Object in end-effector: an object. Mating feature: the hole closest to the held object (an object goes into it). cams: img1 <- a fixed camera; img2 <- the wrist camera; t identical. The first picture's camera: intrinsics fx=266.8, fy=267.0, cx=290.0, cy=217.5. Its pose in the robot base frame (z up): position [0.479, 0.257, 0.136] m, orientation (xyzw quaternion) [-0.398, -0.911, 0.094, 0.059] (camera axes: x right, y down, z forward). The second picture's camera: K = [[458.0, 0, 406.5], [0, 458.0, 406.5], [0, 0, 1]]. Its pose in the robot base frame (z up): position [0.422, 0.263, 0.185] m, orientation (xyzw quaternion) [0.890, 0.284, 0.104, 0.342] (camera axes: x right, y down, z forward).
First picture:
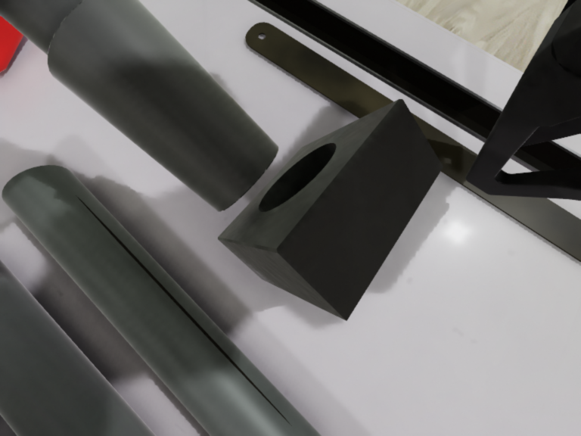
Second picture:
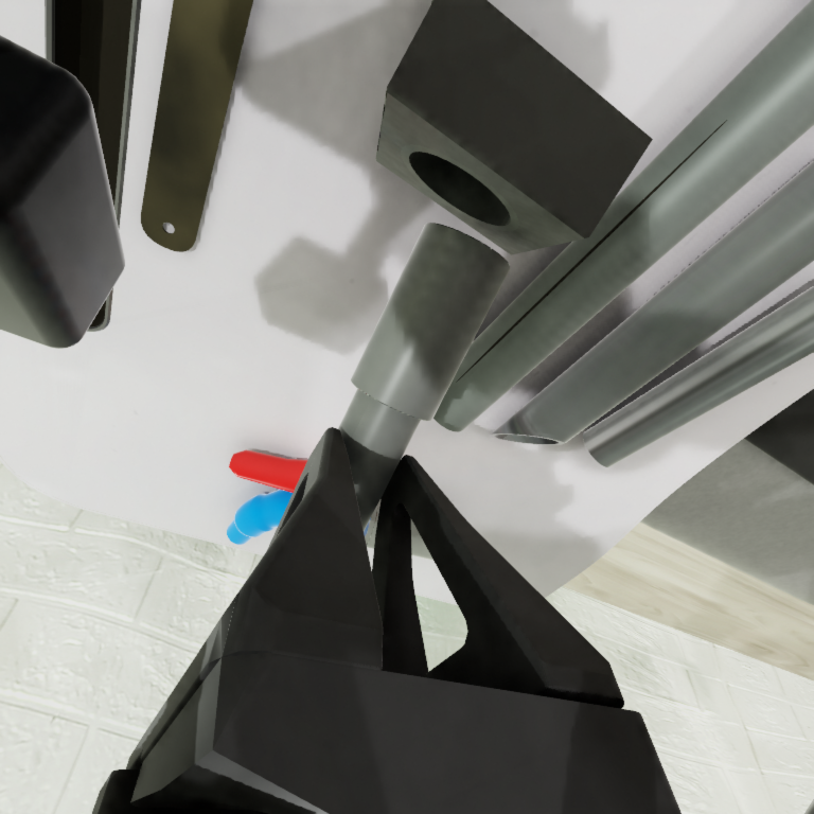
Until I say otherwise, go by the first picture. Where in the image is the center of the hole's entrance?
(295, 176)

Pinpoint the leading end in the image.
(247, 178)

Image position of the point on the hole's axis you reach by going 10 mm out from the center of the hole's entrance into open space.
(273, 151)

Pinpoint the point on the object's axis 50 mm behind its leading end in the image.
(88, 30)

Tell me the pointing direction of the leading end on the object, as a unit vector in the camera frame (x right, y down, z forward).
[0.68, 0.63, 0.37]

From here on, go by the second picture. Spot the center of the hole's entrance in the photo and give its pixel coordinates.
(459, 191)

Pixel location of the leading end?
(467, 246)

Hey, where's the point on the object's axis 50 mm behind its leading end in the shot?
(388, 405)

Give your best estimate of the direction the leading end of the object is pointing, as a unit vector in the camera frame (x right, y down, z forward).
[0.45, -0.88, -0.15]

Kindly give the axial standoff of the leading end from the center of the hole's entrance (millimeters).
9.3 mm

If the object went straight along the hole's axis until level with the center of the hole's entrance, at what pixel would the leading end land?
(485, 216)

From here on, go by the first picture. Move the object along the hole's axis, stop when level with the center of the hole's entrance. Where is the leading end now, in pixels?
(268, 200)

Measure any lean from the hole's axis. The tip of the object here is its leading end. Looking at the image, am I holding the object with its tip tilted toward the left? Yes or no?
No

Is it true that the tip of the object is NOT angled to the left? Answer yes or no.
yes

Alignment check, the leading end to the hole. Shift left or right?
right

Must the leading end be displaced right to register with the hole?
yes

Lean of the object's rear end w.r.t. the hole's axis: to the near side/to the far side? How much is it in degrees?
near side, 3.0°
